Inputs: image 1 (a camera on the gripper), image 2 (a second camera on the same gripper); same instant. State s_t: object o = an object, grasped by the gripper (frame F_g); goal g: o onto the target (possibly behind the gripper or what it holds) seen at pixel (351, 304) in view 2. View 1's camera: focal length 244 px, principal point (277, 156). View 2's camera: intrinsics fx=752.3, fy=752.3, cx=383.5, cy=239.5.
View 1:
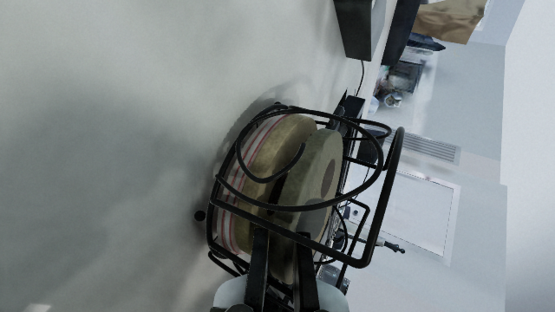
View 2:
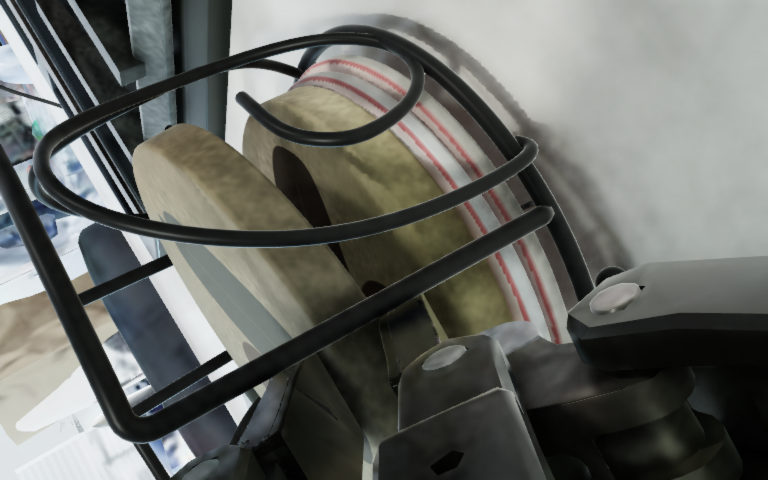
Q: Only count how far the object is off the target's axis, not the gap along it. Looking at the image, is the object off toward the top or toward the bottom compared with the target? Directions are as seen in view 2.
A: It's off toward the top of the image.
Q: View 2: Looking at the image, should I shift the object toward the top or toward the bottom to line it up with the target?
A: Shift it toward the bottom of the image.
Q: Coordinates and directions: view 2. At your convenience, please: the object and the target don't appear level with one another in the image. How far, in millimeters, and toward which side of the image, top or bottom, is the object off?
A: Toward the top, 2.4 mm
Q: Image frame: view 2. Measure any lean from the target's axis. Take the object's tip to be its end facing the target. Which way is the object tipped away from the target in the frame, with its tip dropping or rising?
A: rising
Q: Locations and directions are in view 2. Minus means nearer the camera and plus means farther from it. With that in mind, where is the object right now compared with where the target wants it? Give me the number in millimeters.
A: -3.4 mm
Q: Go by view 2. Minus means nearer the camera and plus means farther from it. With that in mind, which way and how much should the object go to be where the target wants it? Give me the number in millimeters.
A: +3.4 mm
